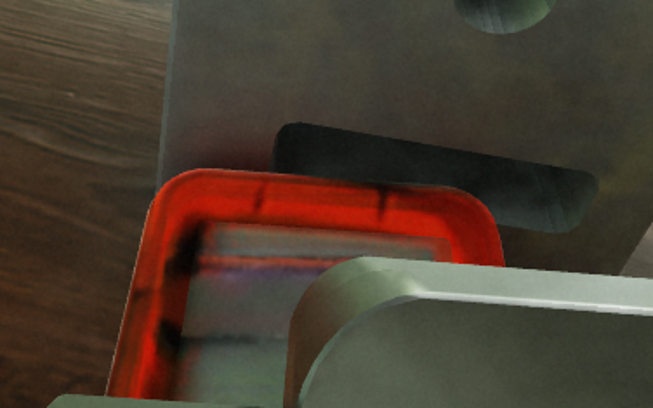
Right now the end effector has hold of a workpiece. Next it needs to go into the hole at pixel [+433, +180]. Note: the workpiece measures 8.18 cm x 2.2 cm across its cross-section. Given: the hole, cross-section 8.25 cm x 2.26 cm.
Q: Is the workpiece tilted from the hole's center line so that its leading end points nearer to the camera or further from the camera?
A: Nearer
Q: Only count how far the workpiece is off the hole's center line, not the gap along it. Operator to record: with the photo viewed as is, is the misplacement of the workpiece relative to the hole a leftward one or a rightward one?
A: Leftward
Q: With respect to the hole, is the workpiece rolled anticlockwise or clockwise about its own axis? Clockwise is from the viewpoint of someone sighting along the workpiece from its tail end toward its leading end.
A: Anticlockwise
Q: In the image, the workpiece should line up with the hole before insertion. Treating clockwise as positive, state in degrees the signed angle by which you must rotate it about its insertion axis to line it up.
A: +6°
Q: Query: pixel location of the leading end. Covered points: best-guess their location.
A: (324, 195)
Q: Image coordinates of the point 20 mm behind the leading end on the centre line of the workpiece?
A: (322, 267)
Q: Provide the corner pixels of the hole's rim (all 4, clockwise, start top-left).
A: (279, 118), (606, 175), (572, 236), (265, 185)
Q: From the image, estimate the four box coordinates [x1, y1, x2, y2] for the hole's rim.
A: [265, 118, 606, 236]
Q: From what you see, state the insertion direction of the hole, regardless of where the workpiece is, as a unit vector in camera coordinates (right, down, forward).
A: [0.04, -0.56, 0.83]
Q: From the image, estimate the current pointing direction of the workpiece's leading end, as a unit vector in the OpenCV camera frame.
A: [0.02, -0.68, 0.73]
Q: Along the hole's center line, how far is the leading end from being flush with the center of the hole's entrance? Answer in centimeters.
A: 0.50 cm
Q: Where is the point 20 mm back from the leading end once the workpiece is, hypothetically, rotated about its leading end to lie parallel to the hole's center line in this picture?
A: (321, 258)
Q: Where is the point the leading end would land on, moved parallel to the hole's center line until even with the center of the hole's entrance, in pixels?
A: (324, 181)
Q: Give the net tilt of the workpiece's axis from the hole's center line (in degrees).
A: 9°
